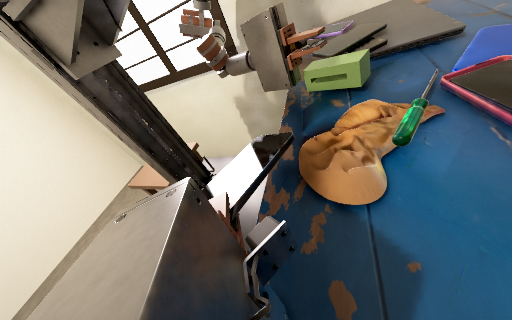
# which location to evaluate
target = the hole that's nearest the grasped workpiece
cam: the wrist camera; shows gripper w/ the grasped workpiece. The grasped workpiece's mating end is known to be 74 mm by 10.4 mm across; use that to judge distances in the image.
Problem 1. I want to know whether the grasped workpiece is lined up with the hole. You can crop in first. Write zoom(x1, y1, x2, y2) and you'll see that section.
zoom(180, 50, 370, 240)
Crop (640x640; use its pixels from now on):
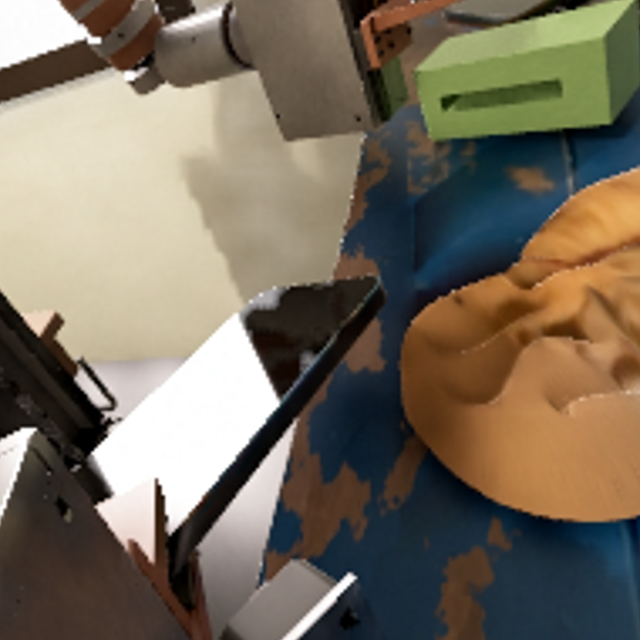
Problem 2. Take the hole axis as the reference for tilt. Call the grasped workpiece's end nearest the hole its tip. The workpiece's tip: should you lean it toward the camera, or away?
toward
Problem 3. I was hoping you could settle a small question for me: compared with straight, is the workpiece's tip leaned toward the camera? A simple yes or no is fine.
No
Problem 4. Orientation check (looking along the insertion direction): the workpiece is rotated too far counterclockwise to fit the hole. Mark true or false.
True
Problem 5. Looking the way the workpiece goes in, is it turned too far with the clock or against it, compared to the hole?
Against it
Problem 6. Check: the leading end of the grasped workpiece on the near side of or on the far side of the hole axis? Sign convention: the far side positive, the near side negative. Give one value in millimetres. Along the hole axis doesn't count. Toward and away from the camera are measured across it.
0.1
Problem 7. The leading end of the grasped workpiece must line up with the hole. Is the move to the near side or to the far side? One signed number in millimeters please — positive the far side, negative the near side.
-0.1
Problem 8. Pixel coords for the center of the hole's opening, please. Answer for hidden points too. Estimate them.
x=497, y=97
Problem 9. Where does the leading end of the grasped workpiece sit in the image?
x=323, y=291
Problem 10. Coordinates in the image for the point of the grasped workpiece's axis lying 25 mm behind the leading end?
x=297, y=318
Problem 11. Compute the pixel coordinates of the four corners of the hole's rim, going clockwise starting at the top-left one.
x=439, y=96, x=560, y=78, x=563, y=97, x=443, y=113
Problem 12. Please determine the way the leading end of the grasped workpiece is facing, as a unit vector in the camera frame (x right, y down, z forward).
[0.54, -0.59, 0.61]
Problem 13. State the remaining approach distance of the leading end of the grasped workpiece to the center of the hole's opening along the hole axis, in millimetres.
Can't tell exactly from this far: roughly 160 to 203 mm. A closer look would help.
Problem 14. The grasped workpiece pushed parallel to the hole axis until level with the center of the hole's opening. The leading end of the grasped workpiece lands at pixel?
x=497, y=97
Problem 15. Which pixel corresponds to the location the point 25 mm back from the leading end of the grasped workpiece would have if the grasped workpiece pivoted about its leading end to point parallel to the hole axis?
x=292, y=325
